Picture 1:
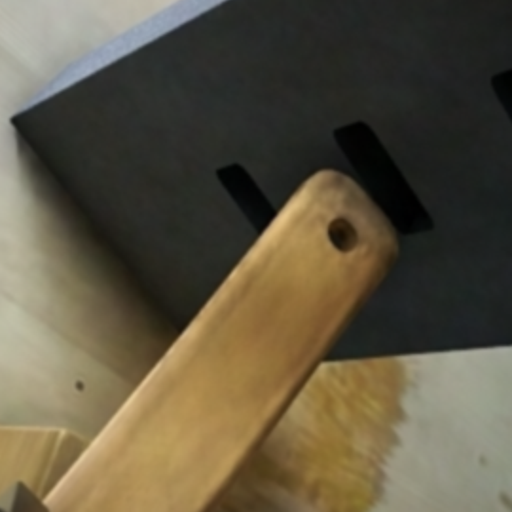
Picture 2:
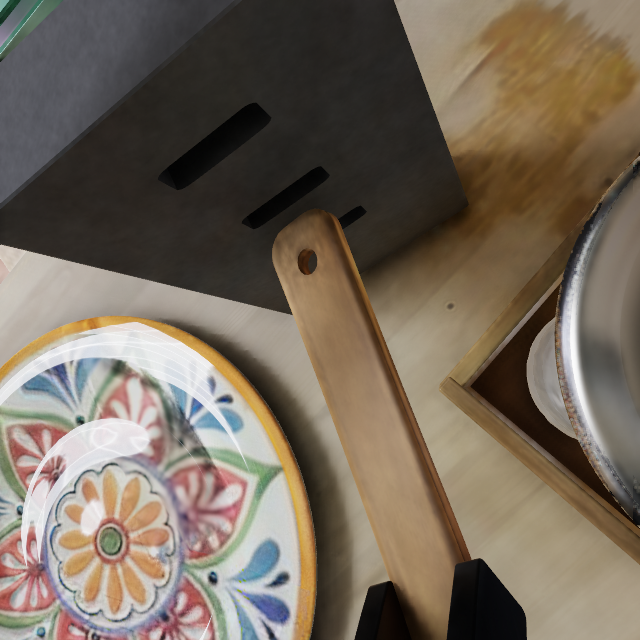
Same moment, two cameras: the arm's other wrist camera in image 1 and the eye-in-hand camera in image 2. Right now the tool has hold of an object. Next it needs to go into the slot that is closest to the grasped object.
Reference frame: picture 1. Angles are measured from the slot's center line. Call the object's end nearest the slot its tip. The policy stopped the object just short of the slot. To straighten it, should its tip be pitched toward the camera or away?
Its tip should be pitched toward the camera.

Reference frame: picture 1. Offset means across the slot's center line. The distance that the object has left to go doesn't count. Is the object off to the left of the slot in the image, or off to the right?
It's off to the left.

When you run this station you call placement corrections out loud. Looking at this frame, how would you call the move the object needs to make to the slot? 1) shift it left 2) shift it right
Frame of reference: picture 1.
2

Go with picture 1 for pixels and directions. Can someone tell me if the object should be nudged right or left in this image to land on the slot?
It should be nudged right.

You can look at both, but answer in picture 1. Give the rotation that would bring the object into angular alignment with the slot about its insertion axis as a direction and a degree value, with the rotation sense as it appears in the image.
clockwise 15 deg

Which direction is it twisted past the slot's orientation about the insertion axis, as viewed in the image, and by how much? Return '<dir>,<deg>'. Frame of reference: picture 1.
counterclockwise,15
